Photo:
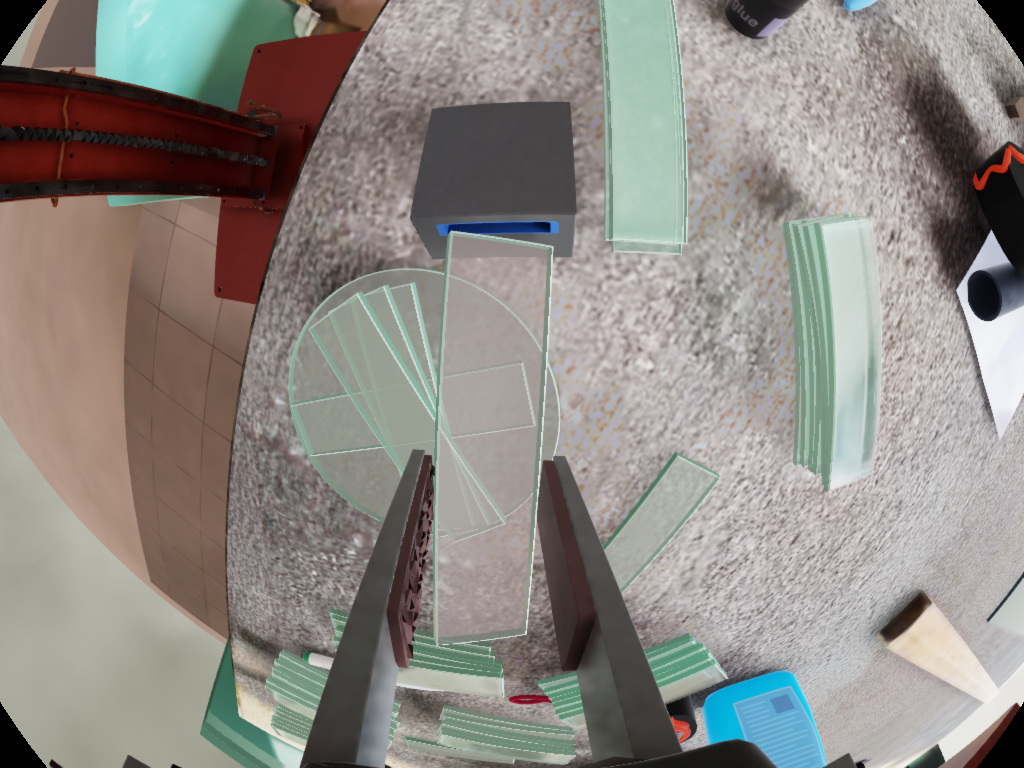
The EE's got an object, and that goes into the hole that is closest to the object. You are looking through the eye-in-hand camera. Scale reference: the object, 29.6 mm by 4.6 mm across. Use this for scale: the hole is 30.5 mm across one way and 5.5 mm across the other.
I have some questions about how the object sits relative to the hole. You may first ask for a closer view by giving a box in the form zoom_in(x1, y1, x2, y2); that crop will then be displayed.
zoom_in(230, 158, 840, 768)
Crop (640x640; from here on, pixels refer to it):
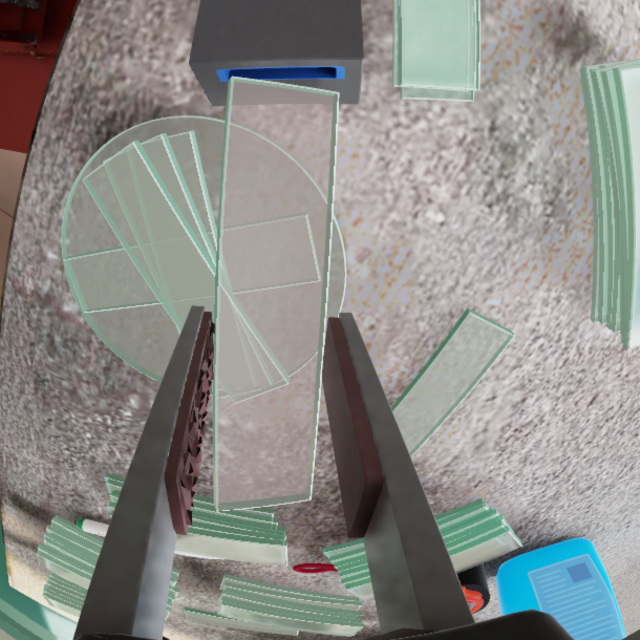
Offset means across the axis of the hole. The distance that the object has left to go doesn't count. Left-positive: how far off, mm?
-1.5 mm
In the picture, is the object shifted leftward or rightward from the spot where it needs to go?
It's shifted rightward.
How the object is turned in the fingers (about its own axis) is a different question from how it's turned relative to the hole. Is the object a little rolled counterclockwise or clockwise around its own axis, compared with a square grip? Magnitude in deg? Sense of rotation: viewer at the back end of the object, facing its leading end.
15° clockwise
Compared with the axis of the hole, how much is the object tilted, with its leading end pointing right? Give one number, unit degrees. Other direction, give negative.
1
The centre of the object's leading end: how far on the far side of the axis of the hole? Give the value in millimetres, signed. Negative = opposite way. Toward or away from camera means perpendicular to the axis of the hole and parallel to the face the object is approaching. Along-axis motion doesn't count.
-1.9
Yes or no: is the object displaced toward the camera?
Yes
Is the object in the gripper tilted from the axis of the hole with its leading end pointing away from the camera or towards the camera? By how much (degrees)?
14° towards
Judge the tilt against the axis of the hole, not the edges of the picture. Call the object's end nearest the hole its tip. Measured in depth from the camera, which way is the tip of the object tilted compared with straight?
Toward the camera
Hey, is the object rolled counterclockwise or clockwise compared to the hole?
clockwise
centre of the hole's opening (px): [280, 73]
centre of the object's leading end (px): [285, 85]
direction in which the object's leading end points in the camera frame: [0.06, -1.00, -0.04]
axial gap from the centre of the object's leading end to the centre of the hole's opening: 5.1 mm
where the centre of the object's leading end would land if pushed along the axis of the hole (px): [286, 69]
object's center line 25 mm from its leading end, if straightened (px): [280, 173]
